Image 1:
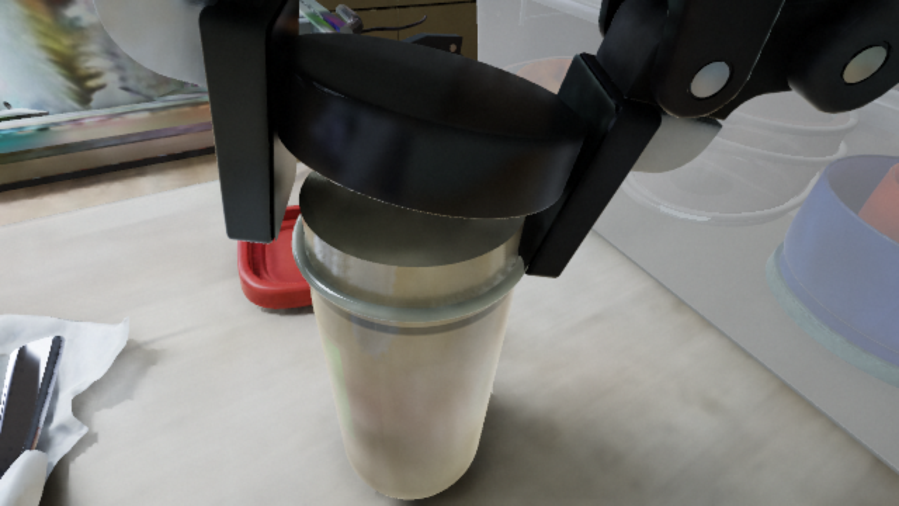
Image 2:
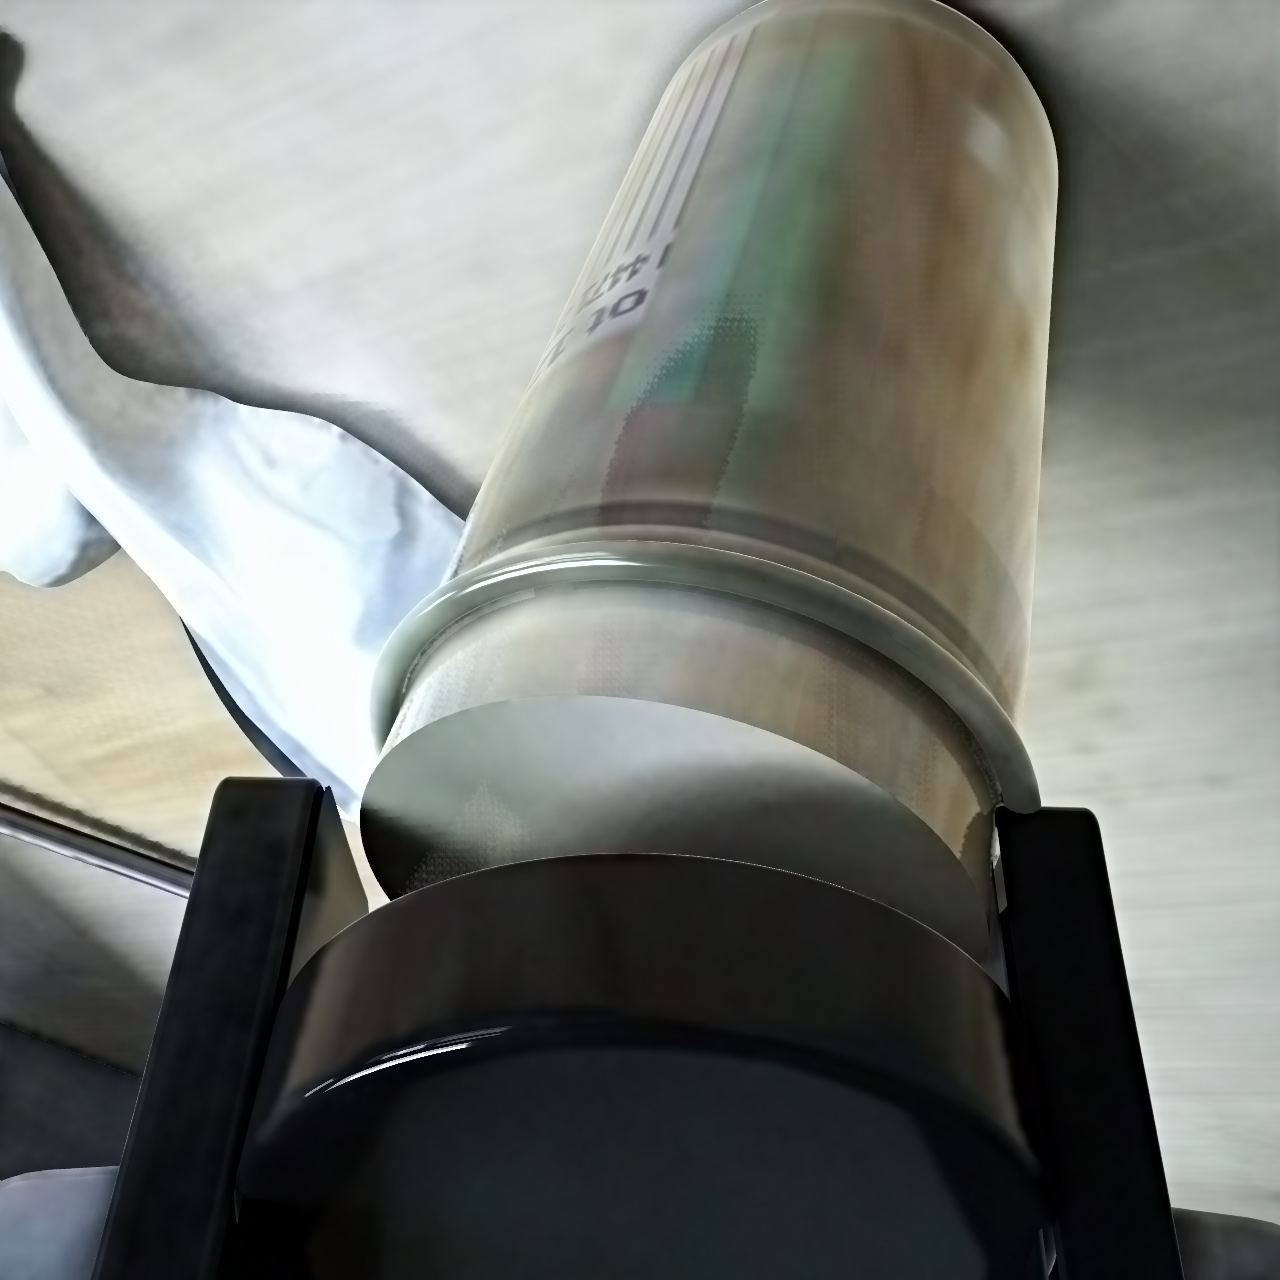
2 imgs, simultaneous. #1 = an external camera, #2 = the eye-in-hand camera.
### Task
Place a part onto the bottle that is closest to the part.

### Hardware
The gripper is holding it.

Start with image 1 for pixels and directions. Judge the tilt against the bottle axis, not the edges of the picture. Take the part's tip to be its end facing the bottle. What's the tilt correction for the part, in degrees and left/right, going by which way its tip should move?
10° right
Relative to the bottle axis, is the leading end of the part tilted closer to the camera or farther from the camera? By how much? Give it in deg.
Closer, 7°
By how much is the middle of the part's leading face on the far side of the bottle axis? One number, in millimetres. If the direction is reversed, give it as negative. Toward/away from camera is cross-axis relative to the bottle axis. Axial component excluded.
-3.3
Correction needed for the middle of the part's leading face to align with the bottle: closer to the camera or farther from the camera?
Farther
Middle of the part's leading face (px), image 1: [427, 143]
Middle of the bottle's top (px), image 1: [415, 190]
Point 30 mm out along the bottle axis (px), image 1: [417, 25]
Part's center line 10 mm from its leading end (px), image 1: [439, 86]
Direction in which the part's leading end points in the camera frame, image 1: [-0.24, 0.80, 0.55]
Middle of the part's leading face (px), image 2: [649, 1091]
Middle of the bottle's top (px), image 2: [662, 906]
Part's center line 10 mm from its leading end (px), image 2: [643, 1238]
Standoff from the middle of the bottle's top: 12.0 mm
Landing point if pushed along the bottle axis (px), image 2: [686, 936]
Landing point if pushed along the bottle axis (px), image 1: [425, 199]
